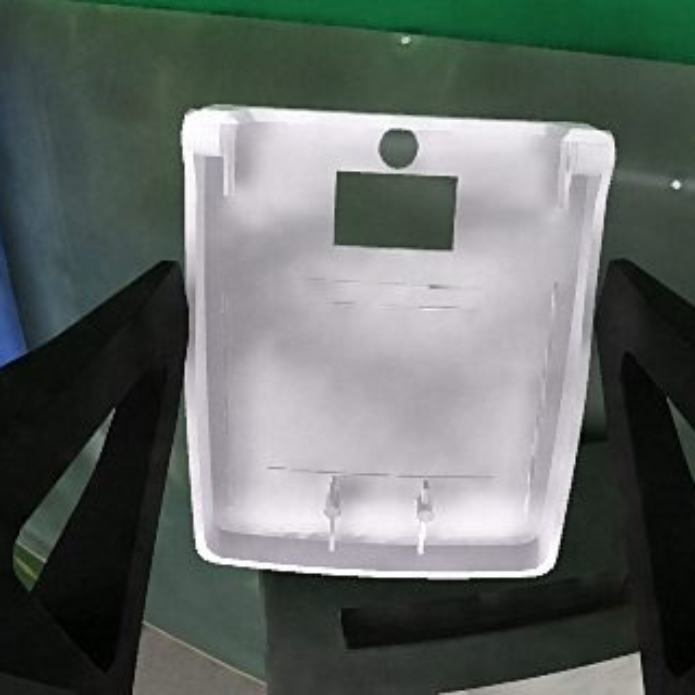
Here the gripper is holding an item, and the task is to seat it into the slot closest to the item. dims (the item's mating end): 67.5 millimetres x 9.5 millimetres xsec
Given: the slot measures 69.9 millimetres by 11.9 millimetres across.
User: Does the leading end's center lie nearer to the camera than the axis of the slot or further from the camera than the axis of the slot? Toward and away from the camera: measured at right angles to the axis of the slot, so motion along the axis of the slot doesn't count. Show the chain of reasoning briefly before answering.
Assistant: Leading end at (375, 562), slot at (501, 610)
Gap along the axis ≈ 24.3 mm
Pushed straight in, it lands at (370, 634)
Its miss has a component of 38.8 px nearer to the camera
Scale that way ≈ 3.34 px/mm
Offset = 38.8 / 3.34 = 11.6 mm
Final answer: nearer
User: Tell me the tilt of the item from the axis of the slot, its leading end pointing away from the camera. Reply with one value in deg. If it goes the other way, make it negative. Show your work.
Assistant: If it were straight, the item would be seen about 43° from end-on
It's seen about 49° from end-on
Its back end leans 49 - 43 = 6° further from the camera, so its leading end points nearer to the camera
Final answer: -6
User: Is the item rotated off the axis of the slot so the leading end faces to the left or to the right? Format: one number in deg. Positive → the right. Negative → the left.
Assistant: 1
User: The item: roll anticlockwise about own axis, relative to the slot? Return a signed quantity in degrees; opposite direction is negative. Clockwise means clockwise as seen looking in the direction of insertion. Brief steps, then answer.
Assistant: Across its leading end, its midline runs from (206, 547) to (544, 561)
Matched to the slot, that would run from (202, 566) to (536, 544)
So it's rolled about 10° clockwise
Final answer: -10
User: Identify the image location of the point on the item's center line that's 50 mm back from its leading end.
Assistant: (388, 337)
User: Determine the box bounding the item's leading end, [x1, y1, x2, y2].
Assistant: [201, 533, 548, 576]
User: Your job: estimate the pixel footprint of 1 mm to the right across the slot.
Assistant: 4.5
